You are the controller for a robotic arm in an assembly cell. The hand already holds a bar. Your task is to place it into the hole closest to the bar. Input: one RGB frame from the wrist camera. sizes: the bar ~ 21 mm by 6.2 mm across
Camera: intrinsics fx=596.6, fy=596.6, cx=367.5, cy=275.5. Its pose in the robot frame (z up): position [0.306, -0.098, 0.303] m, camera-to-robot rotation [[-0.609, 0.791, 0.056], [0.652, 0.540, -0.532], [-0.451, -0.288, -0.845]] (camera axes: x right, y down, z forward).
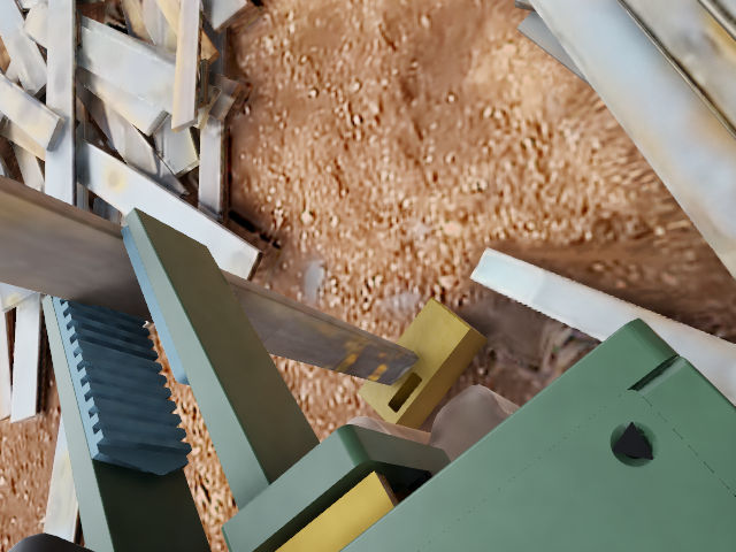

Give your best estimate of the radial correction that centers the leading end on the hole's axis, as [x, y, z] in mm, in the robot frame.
[7.7, 9.0, 0.0]
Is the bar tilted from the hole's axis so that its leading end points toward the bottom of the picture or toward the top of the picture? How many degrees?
1.0 deg up
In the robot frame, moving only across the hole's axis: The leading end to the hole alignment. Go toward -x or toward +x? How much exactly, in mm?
7.7 mm +x
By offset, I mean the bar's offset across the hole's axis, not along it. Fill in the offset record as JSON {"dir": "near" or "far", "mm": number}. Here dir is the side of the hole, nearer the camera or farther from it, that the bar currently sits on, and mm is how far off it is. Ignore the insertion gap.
{"dir": "far", "mm": 5.5}
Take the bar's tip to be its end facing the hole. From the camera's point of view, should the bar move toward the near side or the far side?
Toward the near side.
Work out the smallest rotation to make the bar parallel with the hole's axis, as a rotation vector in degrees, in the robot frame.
[2, 0, 0]
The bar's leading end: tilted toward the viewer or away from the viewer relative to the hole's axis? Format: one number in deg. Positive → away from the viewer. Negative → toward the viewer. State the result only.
1.7
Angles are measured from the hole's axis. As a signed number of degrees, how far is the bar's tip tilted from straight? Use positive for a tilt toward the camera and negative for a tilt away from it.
-1.7°
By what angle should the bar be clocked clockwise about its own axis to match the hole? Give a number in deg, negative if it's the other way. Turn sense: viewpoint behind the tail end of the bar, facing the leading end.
-10.2
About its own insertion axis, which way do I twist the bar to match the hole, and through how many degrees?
Counterclockwise, through 10.2 degrees.
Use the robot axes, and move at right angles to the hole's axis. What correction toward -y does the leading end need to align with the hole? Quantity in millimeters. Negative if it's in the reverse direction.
-9.0
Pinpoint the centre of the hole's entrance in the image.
(404, 392)
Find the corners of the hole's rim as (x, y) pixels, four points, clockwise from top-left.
(413, 370), (422, 379), (396, 413), (387, 404)
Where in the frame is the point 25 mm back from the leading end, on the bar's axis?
(380, 361)
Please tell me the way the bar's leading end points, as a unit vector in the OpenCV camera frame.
[0.43, 0.27, 0.86]
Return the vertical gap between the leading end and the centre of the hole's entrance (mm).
1.1
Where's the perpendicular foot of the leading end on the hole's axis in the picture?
(403, 391)
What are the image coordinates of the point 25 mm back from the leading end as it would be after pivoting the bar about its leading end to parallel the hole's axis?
(379, 360)
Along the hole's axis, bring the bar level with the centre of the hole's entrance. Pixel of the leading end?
(402, 368)
